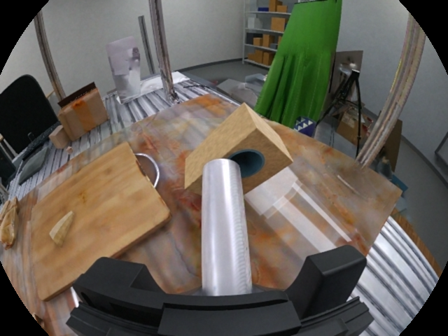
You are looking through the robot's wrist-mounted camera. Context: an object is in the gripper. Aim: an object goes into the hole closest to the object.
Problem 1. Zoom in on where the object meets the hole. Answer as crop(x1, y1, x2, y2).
crop(120, 110, 330, 320)
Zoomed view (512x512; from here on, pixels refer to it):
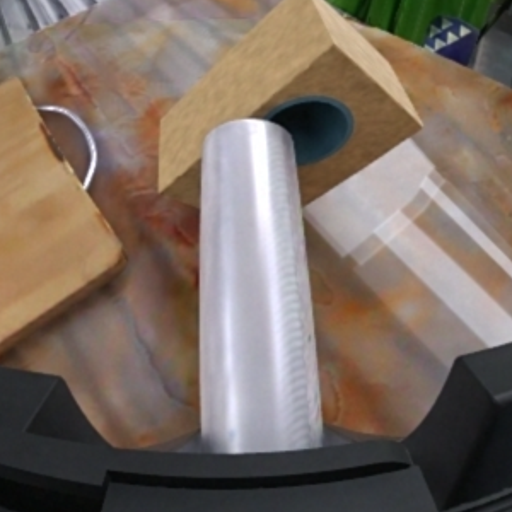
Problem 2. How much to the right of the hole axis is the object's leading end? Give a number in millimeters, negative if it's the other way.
-26.8
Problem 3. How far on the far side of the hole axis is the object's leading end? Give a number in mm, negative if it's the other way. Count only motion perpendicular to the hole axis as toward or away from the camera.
-5.2
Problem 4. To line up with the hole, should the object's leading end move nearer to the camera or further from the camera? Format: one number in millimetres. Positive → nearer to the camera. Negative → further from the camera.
-5.2
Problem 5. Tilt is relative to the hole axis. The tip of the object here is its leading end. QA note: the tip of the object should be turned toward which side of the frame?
Left
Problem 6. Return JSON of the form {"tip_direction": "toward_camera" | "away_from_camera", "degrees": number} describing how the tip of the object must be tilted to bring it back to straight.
{"tip_direction": "away_from_camera", "degrees": 5}
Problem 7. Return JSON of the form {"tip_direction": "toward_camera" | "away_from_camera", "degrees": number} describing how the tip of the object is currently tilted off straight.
{"tip_direction": "toward_camera", "degrees": 5}
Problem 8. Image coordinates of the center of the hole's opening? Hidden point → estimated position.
(304, 134)
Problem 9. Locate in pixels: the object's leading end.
(247, 145)
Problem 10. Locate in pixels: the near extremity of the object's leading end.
(238, 118)
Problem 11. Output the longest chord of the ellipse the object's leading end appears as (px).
90 px
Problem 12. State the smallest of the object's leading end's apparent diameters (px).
52 px
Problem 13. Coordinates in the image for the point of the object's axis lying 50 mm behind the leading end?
(252, 250)
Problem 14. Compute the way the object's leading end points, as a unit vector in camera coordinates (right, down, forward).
[-0.05, -0.81, 0.58]
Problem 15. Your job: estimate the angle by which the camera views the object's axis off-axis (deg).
55°
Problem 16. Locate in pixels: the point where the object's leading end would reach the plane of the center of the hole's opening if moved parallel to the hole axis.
(246, 139)
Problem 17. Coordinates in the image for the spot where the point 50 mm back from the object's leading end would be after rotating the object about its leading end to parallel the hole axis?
(263, 244)
